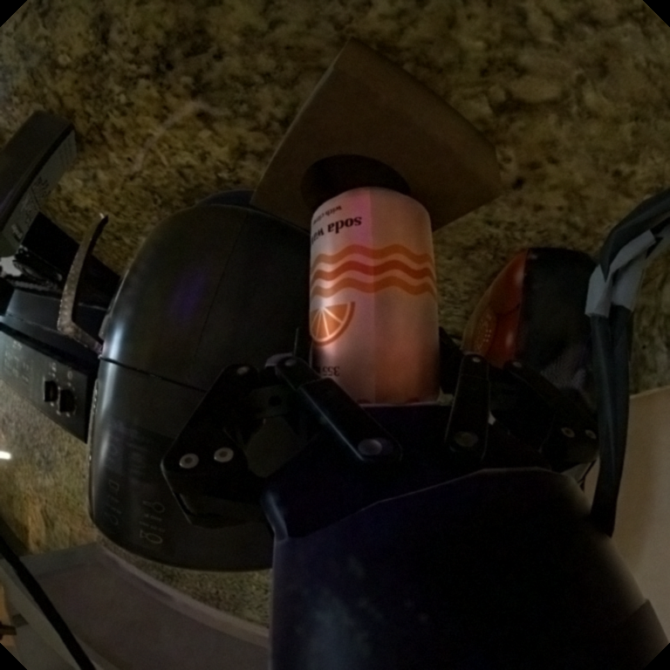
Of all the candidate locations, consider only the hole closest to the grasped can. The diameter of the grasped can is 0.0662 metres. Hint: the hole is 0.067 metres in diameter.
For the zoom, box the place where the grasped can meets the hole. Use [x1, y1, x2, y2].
[140, 150, 510, 520]
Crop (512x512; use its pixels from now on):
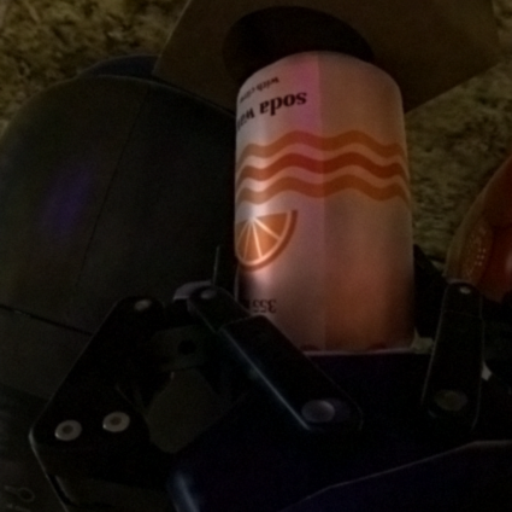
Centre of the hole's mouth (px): (298, 66)
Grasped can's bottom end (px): (318, 80)
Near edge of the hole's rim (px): (309, 8)
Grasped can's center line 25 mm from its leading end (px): (320, 134)
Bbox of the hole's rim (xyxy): [222, 5, 377, 113]
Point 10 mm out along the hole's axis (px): (294, 83)
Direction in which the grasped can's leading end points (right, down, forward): [0.00, -0.99, 0.11]
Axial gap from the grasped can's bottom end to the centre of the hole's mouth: 7 mm
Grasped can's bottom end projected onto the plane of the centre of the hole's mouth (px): (320, 68)
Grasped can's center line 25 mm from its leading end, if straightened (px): (308, 127)
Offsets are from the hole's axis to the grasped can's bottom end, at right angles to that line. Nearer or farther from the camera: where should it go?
farther
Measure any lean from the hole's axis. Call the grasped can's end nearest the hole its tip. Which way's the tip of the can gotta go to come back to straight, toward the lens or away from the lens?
Away
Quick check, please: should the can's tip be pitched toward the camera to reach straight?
No
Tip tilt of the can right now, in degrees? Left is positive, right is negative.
+12°
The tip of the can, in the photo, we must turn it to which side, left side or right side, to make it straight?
right
